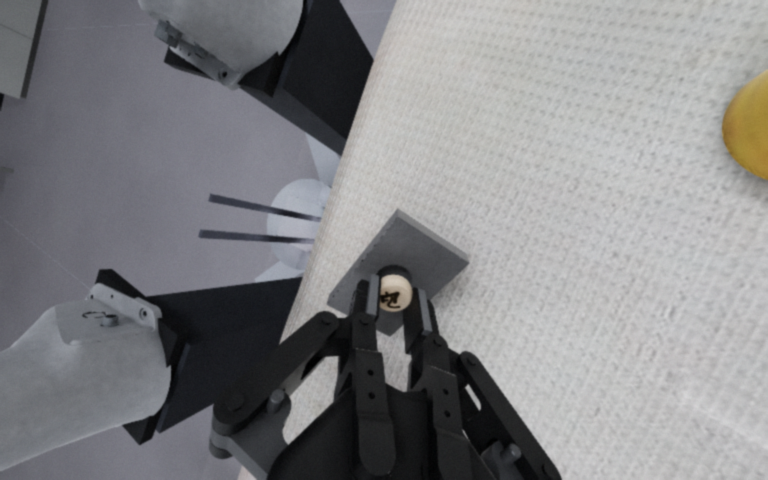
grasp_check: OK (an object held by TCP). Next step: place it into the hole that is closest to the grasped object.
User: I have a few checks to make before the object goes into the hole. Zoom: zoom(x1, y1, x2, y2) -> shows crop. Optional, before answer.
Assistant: zoom(340, 240, 440, 340)
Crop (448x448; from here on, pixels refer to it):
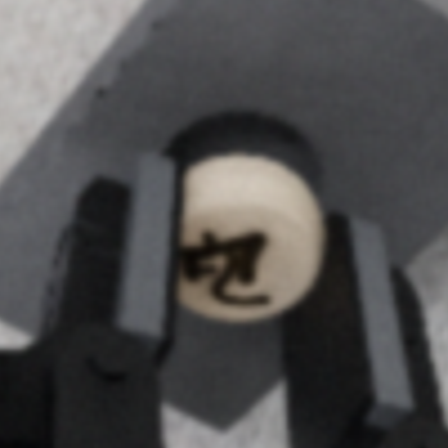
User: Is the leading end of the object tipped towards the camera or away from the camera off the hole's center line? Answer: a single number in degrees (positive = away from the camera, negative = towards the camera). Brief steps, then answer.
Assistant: Leading end at [237, 213]
10 mm back along its center line: [238, 259]
If it were straight, that would be at [236, 260]
The difference has a component of 0.7 px towards the camera
At about 5.21 px/mm, that's 0.7 / 5.21 = 0.1 mm
Its back end leans asin(0.1 / 10) = 1° that way, so its leading end points away from the camera
Final answer: 1
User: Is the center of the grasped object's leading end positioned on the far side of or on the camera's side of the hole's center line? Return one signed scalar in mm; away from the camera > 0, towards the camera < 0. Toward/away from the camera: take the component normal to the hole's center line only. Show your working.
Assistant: Leading end at [237, 213], hole at [240, 178]
Gap along the axis ≈ 11.5 mm
Pushed straight in, it lands at [238, 165]
Its miss has a component of 13.0 px towards the camera
Scale that way ≈ 4.94 px/mm
Offset = 13.0 / 4.94 = 2.6 mm
Final answer: -2.6
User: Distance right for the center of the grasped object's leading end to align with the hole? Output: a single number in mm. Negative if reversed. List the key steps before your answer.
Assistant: Leading end at [237, 213], hole at [240, 178]
Gap along the axis ≈ 11.5 mm
Pushed straight in, it lands at [238, 165]
Its miss has a component of 2.6 px left
Scale that way ≈ 6.3 px/mm
Offset = 2.6 / 6.3 = 0.4 mm
Final answer: 0.4
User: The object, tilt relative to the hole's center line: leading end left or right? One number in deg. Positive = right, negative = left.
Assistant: -2
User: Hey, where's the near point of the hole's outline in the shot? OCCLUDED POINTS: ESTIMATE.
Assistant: [242, 112]
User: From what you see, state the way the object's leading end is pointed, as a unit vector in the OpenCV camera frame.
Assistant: [0.02, -0.50, 0.86]
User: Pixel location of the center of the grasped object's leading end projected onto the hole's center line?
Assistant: [240, 227]
